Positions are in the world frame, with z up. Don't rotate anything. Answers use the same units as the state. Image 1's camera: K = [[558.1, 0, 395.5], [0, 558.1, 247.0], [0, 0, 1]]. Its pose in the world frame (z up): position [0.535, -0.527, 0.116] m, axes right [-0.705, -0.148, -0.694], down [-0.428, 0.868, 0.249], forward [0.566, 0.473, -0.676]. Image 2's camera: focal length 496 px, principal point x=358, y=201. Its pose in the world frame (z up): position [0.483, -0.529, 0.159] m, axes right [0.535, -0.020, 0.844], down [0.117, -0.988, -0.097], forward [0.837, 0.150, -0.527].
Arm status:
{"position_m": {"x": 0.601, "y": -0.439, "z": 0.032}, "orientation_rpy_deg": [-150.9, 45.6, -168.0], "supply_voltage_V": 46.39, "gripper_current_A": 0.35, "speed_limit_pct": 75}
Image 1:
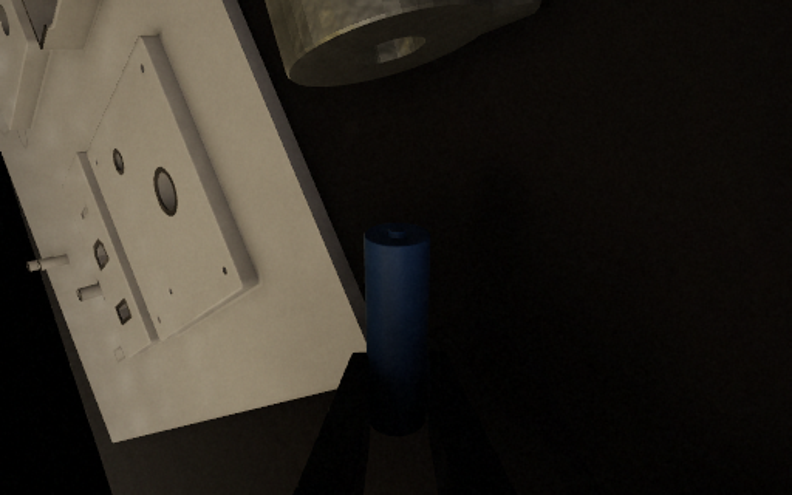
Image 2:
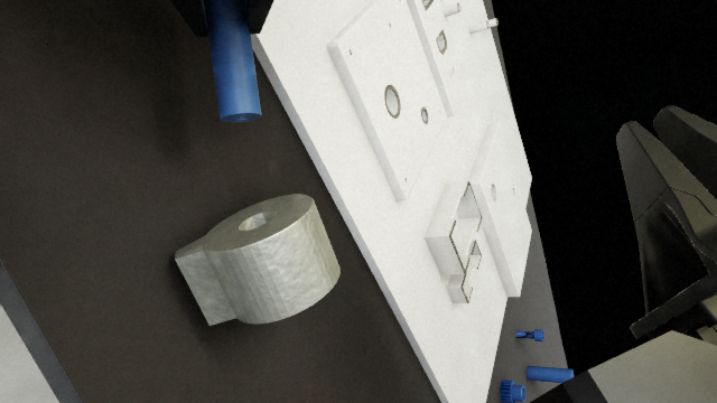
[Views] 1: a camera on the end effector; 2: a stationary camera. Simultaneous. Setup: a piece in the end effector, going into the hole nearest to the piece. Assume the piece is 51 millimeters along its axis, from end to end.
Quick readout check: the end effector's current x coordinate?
0.601 m

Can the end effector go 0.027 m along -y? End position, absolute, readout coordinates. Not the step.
{"x": 0.601, "y": -0.466, "z": 0.032}
